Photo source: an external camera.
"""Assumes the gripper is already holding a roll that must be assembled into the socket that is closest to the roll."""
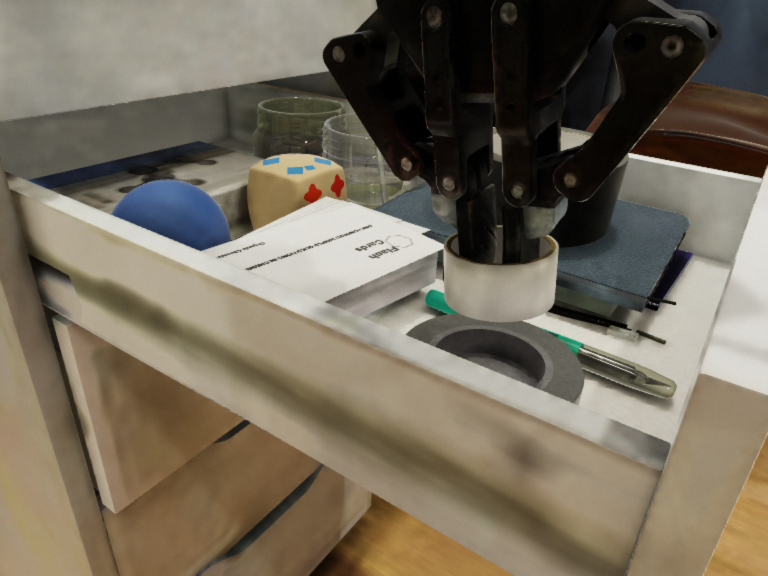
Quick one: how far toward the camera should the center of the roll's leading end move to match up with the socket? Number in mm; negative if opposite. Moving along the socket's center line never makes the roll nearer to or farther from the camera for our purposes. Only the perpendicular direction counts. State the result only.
1
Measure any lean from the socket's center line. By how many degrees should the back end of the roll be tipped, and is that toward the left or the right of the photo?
5.7°, toward the right.
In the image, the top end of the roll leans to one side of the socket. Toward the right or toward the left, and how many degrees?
Toward the left, 5.7°
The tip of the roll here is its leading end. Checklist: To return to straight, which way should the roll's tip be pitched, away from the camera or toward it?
The tip should be pitched 1.6° away from the camera.
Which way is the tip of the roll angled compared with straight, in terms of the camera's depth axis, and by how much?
Toward the camera, 1.6°
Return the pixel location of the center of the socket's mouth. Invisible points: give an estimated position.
[488, 358]
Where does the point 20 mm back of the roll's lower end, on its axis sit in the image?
[499, 251]
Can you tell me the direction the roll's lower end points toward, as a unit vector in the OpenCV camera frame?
[0.05, 0.90, 0.43]
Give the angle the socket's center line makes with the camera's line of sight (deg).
55.9°
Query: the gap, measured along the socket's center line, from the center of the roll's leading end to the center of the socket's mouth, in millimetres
31 mm
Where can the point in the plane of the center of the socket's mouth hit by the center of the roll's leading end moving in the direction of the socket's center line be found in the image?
[489, 357]
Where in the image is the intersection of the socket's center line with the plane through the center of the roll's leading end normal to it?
[497, 296]
